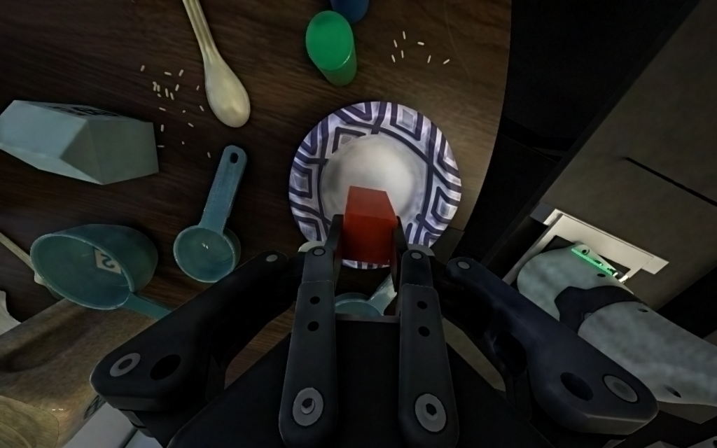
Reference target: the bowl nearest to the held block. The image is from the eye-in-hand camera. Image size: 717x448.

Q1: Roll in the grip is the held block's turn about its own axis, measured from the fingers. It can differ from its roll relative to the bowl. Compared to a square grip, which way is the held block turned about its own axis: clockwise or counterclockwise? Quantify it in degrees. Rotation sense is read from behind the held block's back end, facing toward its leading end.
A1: clockwise, 7°
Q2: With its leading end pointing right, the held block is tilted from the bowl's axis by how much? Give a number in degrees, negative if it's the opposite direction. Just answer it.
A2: -1
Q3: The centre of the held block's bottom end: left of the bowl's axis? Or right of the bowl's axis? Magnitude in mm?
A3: left, 7.1 mm
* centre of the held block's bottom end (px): [364, 205]
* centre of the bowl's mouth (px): [372, 198]
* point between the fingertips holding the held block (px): [366, 228]
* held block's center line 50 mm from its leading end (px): [366, 233]
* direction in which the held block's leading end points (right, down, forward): [0.00, -0.41, 0.91]
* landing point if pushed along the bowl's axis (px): [364, 198]
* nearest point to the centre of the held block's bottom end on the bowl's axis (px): [373, 205]
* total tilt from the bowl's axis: 1°
